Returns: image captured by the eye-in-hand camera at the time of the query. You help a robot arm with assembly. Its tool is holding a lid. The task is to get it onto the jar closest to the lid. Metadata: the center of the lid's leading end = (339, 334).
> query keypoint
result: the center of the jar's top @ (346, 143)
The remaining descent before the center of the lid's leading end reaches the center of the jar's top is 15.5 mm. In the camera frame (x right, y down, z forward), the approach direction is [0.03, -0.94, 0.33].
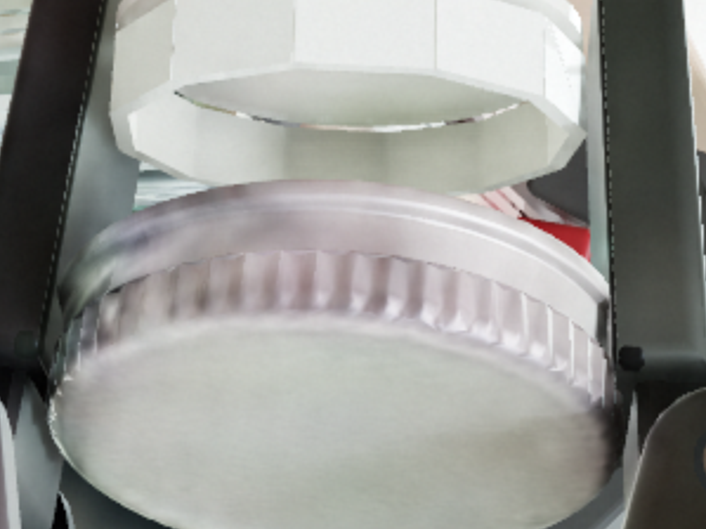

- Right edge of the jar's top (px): (582, 150)
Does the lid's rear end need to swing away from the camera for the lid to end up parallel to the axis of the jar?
Yes
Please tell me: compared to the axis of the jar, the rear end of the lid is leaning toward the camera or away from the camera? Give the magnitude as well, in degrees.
Toward, 18°
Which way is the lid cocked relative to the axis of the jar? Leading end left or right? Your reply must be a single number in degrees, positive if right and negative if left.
1
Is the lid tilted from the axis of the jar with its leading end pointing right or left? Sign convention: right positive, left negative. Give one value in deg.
1
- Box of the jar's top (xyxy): [110, 63, 583, 203]
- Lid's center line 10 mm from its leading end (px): (332, 454)
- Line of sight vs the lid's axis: 62°
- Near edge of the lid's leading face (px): (346, 174)
